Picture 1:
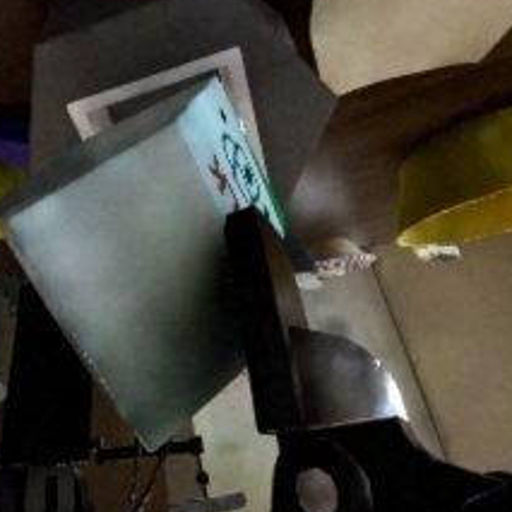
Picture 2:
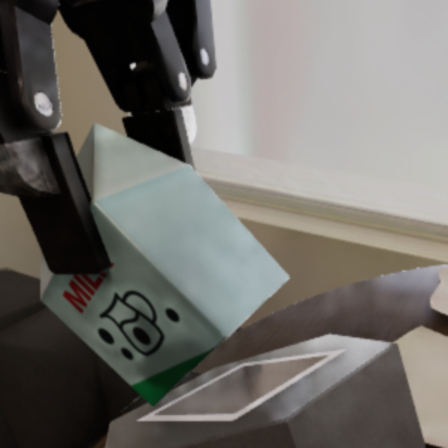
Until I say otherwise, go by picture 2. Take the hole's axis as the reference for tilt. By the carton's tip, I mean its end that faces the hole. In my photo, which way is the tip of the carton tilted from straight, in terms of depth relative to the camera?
Toward the camera
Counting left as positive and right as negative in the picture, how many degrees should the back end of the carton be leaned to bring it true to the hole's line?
-24°
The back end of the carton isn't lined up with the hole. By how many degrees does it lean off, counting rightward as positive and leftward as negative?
-24°
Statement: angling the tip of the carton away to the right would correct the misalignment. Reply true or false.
false
